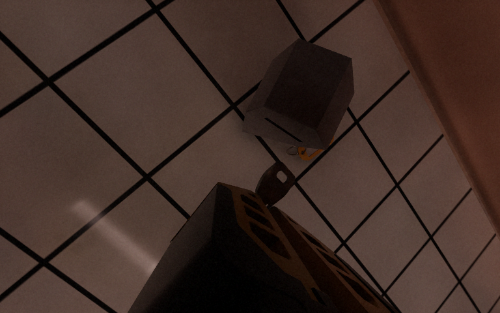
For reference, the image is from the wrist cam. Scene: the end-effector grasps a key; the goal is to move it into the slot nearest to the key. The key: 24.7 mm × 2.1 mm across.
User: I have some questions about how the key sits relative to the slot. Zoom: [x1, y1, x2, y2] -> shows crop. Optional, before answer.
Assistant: [230, 80, 380, 230]
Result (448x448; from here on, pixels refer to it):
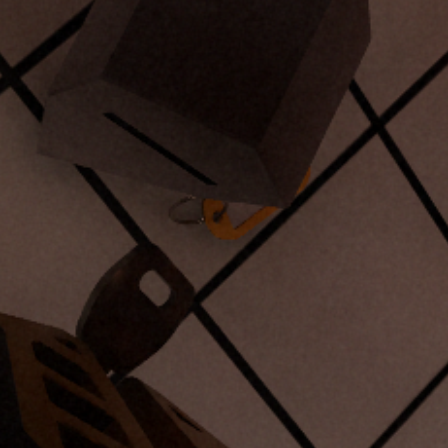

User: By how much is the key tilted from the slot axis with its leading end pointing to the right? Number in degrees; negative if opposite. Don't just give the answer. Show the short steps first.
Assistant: Leading end at [174, 265]
20 mm back along its center line: [108, 346]
If it were straight, that would be at [127, 359]
The difference has a component of 23.5 px to the left
At about 5.36 px/mm, that's 23.5 / 5.36 = 4.4 mm
Its back end leans asin(4.4 / 20) = 13° that way, so its leading end points to the right
Answer: 13

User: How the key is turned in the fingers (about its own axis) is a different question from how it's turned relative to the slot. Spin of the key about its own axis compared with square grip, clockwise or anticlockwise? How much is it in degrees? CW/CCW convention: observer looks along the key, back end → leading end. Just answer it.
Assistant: Clockwise, 25 degrees

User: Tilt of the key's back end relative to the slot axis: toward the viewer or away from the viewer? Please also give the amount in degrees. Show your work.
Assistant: If it were straight, the key would be seen about 85° from end-on
It's seen about 81° from end-on
Its back end leans 85 - 81 = 4° toward the viewer, so its leading end points away from the viewer
Answer: Toward, 4 degrees

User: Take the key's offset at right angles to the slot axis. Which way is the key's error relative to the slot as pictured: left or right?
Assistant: Right

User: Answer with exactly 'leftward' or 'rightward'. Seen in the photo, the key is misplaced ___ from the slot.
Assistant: rightward

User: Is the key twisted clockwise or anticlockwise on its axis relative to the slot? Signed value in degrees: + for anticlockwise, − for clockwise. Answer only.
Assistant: -17

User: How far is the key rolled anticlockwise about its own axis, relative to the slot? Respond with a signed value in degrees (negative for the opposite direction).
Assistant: -17

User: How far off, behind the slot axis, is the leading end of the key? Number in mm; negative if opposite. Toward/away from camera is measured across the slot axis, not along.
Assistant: 7.0

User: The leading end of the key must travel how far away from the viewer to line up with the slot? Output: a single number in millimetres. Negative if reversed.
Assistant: -7.0

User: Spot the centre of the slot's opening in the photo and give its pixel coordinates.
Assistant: [162, 150]

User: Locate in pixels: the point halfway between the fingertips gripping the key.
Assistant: [82, 375]

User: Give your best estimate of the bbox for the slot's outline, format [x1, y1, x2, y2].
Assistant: [101, 111, 219, 185]

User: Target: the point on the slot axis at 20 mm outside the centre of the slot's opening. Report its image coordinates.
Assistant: [113, 247]

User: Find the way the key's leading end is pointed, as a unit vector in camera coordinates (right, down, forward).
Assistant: [0.64, -0.76, 0.06]

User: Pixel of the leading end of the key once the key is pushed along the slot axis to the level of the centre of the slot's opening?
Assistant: [214, 185]

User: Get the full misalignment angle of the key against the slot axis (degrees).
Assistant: 13 degrees
